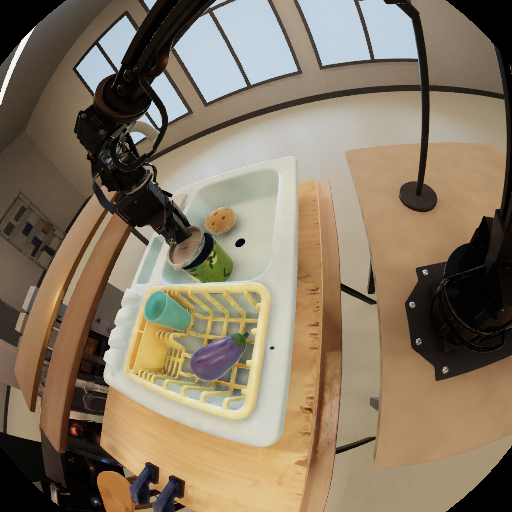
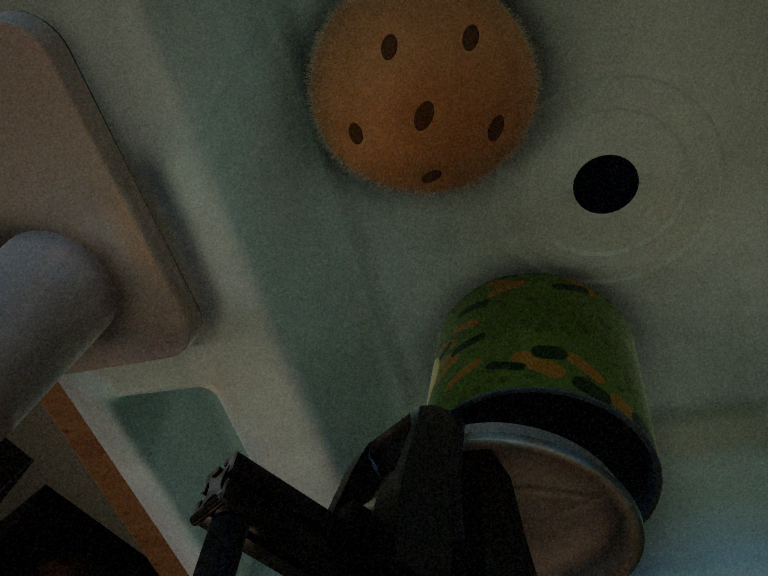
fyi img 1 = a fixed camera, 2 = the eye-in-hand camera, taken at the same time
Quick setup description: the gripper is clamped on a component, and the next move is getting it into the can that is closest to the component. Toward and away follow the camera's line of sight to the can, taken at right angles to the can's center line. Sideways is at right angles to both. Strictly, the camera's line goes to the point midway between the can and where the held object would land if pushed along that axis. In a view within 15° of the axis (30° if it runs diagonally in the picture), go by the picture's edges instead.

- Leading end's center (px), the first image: [188, 248]
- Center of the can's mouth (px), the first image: [194, 250]
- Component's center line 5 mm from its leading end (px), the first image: [185, 246]
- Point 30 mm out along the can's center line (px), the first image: [181, 236]
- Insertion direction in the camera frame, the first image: [0.38, 0.54, 0.75]
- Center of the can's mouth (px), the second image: [535, 481]
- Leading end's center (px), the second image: [508, 505]
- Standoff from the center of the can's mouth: 6 mm
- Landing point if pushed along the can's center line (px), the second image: [509, 487]
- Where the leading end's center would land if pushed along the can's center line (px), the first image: [190, 251]
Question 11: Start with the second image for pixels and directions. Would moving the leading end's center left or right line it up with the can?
Right
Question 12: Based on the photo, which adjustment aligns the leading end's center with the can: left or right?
Right
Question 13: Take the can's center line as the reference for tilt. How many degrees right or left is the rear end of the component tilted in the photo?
3° left.
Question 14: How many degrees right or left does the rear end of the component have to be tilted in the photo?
3° right.
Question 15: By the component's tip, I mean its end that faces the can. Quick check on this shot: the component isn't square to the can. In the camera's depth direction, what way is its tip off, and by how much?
Toward the camera, 2°
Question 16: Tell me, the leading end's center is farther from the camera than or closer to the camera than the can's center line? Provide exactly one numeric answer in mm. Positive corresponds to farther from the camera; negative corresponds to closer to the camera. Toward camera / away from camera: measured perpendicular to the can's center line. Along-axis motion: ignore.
+3
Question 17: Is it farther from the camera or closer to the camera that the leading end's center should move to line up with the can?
Closer
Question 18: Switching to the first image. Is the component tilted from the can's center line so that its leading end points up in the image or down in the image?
Up
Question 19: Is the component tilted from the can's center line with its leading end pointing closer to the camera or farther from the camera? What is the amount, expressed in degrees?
1° closer
